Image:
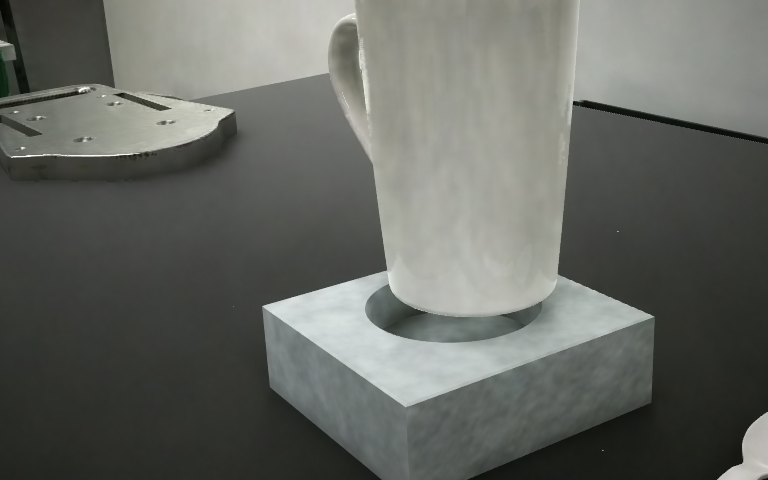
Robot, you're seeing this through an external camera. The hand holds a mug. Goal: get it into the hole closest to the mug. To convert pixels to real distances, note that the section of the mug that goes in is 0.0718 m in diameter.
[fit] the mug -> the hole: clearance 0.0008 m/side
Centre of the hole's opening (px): (452, 304)
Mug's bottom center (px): (472, 283)
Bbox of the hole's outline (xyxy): [365, 271, 542, 342]
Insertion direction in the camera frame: [0.05, 0.94, 0.34]
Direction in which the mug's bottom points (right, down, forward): [0.05, 0.93, 0.36]
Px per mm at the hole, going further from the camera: 1.0
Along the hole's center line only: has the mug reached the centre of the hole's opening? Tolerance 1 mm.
No
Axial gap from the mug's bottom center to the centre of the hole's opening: 8.5 mm
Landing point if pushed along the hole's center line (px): (472, 301)
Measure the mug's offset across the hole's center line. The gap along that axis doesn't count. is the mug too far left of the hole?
no
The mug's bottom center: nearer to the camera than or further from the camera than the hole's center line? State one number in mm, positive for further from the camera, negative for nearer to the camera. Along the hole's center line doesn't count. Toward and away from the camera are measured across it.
1.8
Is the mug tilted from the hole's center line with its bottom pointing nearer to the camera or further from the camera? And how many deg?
Further, 1 deg
